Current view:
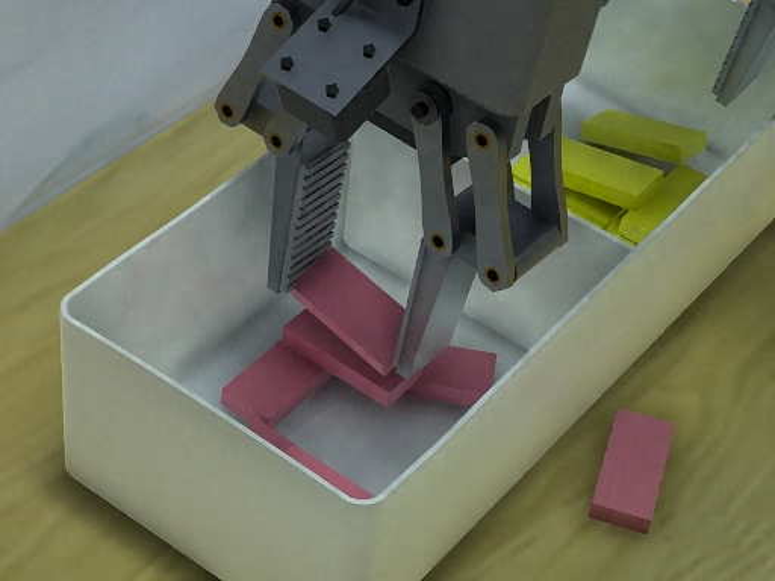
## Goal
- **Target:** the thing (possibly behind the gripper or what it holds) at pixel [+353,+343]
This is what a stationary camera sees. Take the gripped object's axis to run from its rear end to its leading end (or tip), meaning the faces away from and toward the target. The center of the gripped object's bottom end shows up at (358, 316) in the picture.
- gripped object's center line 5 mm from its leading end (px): (357, 308)
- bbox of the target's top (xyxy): [281, 295, 425, 393]
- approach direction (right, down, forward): [-0.11, 0.72, 0.68]
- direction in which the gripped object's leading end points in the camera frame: [0.08, 0.52, 0.85]
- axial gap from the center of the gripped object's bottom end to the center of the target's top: 13.2 mm
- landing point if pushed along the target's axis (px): (354, 344)
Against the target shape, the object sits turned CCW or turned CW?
CW
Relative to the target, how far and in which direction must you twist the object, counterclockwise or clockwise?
Twist it 9° counterclockwise.
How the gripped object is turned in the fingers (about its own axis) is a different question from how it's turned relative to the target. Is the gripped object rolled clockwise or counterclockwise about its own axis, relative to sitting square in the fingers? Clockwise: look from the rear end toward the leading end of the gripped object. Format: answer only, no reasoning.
clockwise
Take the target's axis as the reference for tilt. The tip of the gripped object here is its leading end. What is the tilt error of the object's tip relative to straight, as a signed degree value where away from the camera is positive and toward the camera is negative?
+16°
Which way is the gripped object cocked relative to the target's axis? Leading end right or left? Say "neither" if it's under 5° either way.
right
